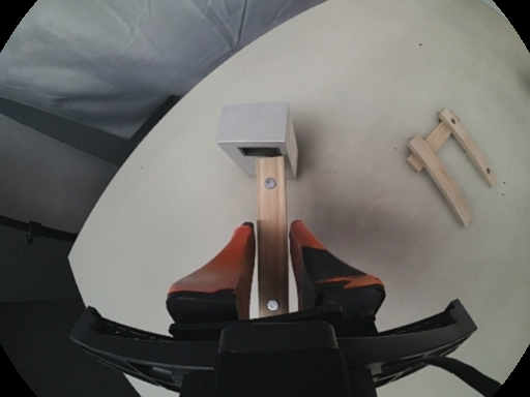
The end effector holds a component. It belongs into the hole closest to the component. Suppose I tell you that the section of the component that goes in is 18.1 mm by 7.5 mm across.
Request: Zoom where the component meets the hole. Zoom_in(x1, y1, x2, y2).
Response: zoom_in(190, 90, 350, 250)
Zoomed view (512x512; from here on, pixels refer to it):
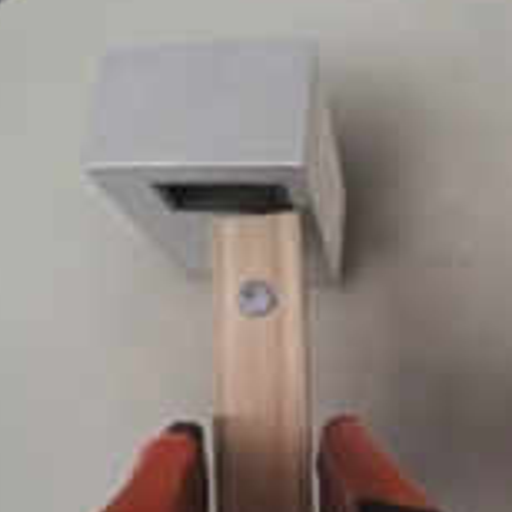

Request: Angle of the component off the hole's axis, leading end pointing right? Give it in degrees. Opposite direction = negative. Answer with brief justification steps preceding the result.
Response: Leading end at (257, 221)
50 mm back along its center line: (264, 465)
If it were straight, that would be at (228, 464)
The difference has a component of 35.7 px right
At about 5.22 px/mm, that's 35.7 / 5.22 = 6.8 mm
Its back end leans asin(6.8 / 50) = 8° that way, so its leading end points left
So: -8

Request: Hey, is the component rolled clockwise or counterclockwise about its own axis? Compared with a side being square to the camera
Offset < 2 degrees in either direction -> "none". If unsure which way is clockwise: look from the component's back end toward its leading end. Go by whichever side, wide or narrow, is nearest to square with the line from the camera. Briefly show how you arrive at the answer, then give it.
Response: Across its leading end, its midline runs from (214, 225) to (300, 217)
Square to the camera, that would run from (213, 223) to (301, 220)
So it's rolled about 9° counterclockwise
So: Counterclockwise

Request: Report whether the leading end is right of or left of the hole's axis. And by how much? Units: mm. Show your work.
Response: Leading end at (257, 221), hole at (224, 198)
Gap along the axis ≈ 6.2 mm
Pushed straight in, it lands at (260, 194)
Its miss has a component of 35.5 px right
Scale that way ≈ 4.71 px/mm
Offset = 35.5 / 4.71 = 7.5 mm
So: 7.5 mm right

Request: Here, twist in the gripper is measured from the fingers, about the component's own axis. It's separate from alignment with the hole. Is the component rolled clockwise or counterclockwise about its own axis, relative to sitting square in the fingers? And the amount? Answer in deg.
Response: 10 degrees counterclockwise

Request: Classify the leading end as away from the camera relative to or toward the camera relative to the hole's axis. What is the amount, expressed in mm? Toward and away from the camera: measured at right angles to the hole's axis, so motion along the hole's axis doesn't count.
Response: 4.5 mm toward

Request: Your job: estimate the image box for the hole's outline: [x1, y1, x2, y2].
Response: [162, 185, 283, 211]

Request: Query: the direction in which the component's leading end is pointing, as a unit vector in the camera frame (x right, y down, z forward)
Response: [-0.02, -0.98, 0.21]

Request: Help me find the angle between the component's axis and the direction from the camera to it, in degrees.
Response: 67

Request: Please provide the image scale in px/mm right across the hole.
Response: 4.6
